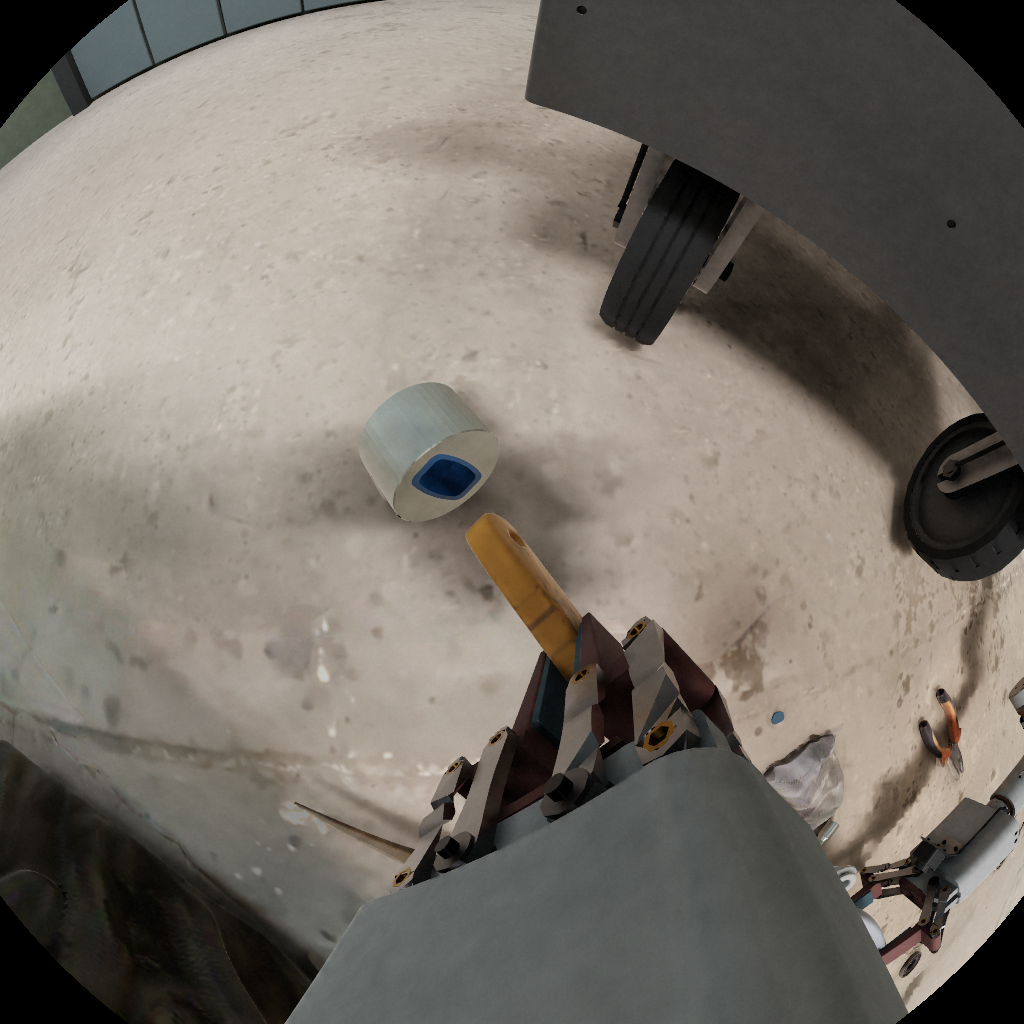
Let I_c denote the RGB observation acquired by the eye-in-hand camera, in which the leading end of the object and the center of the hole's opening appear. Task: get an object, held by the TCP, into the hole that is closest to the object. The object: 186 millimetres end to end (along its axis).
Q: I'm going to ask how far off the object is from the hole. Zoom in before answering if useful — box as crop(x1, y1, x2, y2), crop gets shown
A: crop(370, 430, 620, 680)
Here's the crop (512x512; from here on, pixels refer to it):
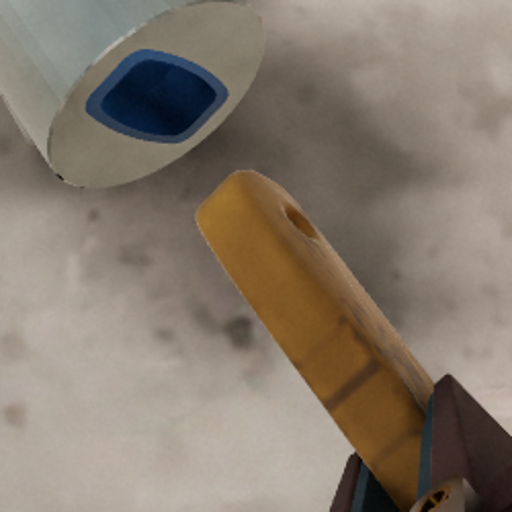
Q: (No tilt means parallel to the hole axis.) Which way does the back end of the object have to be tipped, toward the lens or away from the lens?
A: Away from the lens
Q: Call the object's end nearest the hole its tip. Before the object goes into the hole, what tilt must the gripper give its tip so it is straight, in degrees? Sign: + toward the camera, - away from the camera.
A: +10°
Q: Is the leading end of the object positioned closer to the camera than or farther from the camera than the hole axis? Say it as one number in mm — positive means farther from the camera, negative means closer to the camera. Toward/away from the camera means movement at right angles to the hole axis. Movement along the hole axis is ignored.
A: -0.2
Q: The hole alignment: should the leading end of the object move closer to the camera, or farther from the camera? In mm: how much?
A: farther, 0.2 mm
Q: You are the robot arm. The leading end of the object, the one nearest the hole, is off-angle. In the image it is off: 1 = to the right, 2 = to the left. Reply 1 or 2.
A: 1
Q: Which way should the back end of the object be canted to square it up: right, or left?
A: It should be canted right.
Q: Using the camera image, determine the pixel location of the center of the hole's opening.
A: [162, 100]
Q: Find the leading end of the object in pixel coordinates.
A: [236, 195]
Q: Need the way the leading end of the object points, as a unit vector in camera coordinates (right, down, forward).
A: [-0.52, -0.67, 0.53]
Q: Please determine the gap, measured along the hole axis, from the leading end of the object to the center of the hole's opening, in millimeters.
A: 32.1 mm
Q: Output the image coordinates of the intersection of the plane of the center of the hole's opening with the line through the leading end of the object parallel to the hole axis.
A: [161, 100]
